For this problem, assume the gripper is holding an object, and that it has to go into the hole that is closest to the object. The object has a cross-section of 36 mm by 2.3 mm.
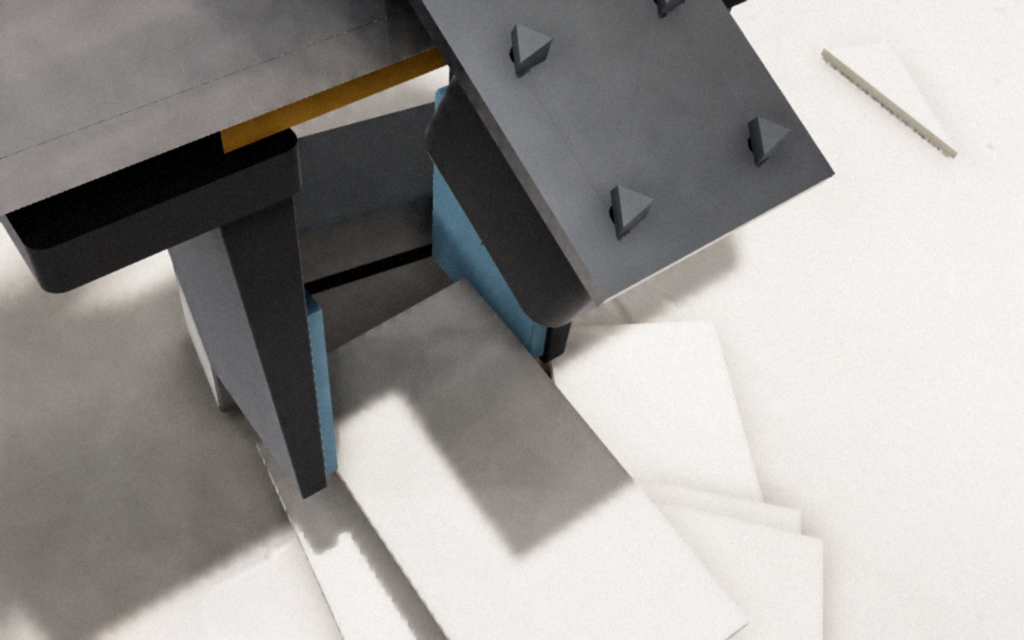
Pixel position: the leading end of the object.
(376, 330)
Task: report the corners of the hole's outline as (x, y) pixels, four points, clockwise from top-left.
(252, 300), (452, 237), (450, 249), (253, 312)
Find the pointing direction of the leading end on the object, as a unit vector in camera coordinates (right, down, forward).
[-0.57, -0.69, 0.44]
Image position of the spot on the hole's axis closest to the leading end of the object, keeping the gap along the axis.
(390, 340)
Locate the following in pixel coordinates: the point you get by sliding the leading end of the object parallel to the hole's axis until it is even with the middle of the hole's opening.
(341, 262)
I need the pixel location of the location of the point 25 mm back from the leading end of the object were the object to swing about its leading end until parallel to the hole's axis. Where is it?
(438, 453)
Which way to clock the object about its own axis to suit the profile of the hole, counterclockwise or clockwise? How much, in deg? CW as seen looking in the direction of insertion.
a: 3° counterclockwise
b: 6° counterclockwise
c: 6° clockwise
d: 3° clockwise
c
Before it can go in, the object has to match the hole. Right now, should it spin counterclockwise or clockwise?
clockwise
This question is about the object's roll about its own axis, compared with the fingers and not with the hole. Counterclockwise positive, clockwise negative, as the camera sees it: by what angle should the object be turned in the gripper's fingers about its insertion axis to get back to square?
-6°
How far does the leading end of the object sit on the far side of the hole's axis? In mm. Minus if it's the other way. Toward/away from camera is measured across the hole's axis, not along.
-5.0
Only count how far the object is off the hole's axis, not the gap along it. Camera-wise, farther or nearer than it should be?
Nearer
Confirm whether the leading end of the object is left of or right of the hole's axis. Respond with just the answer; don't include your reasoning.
left
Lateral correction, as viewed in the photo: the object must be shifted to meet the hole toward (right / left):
Right
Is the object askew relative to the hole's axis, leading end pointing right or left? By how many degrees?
8° left
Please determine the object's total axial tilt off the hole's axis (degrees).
8
